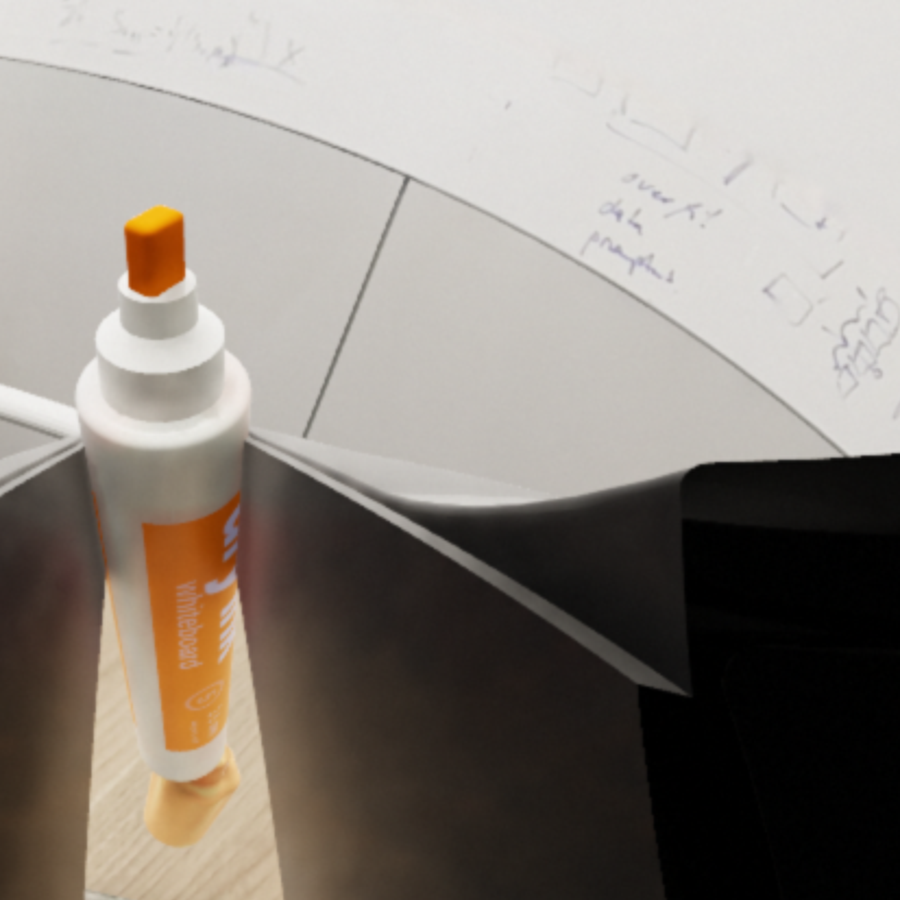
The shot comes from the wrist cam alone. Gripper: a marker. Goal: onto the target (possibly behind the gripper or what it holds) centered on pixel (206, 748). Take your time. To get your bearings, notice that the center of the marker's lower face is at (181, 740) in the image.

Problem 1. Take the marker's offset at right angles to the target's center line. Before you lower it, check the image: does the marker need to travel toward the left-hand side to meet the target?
No

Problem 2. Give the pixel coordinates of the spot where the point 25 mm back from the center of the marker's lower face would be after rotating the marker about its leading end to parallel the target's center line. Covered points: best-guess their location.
(214, 656)

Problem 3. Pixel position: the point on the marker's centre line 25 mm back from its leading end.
(178, 685)

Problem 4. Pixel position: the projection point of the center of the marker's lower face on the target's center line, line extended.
(214, 730)

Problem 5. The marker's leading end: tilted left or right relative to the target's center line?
Right

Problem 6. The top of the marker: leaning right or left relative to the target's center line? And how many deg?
9 deg left

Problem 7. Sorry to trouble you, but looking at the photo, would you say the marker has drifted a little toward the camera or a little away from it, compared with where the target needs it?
toward

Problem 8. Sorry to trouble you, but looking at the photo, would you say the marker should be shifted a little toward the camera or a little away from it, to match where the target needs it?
away

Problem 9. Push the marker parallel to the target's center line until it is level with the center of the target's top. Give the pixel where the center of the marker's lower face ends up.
(174, 759)

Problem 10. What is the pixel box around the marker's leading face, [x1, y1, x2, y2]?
[138, 701, 225, 782]

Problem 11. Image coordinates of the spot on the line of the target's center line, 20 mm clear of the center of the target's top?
(233, 687)

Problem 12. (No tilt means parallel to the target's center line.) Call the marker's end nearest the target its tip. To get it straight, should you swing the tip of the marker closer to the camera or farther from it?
closer

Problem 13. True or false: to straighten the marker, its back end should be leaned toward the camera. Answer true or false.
false
